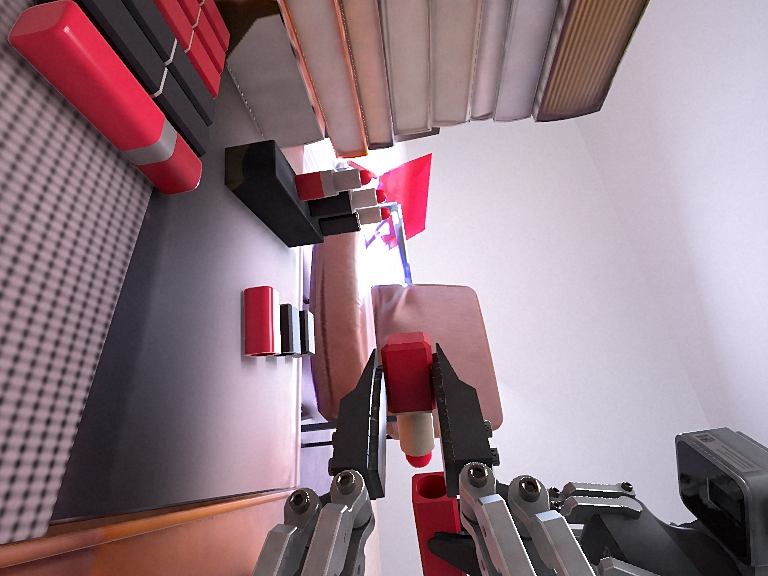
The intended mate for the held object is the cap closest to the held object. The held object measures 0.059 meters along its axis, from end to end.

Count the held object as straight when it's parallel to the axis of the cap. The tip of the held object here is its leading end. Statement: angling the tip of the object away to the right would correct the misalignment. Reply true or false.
true
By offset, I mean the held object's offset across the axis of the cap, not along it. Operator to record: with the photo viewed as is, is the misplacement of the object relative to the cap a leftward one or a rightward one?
Leftward
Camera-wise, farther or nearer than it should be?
Nearer
